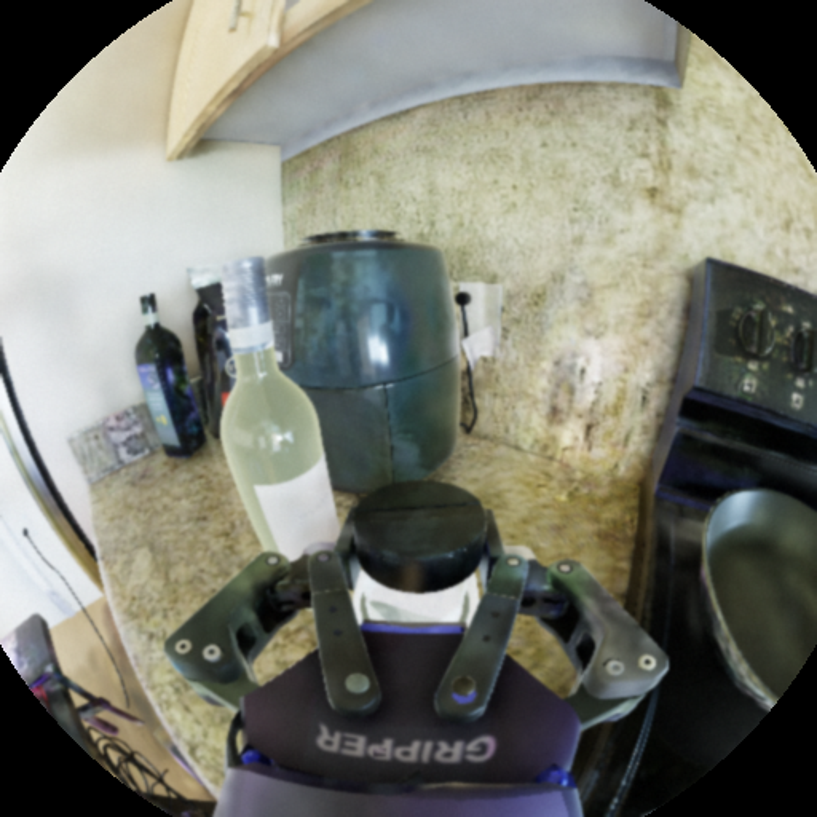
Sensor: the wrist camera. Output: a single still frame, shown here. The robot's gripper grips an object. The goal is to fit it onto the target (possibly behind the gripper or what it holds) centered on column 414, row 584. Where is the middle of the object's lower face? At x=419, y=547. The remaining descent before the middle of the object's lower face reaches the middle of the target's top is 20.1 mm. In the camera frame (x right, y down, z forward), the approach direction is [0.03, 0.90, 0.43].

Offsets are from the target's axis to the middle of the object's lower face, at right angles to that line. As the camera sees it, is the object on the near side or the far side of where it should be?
the far side
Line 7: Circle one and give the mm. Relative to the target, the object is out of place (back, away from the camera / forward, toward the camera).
Back, away from the camera, 6.6 mm
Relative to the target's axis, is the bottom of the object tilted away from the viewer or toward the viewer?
toward
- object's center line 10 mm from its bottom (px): x=419, y=530
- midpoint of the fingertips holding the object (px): x=421, y=522
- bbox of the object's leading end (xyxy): [357, 511, 482, 594]
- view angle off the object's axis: 48°
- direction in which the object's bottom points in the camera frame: [0.02, 0.96, 0.30]
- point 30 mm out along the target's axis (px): x=413, y=544
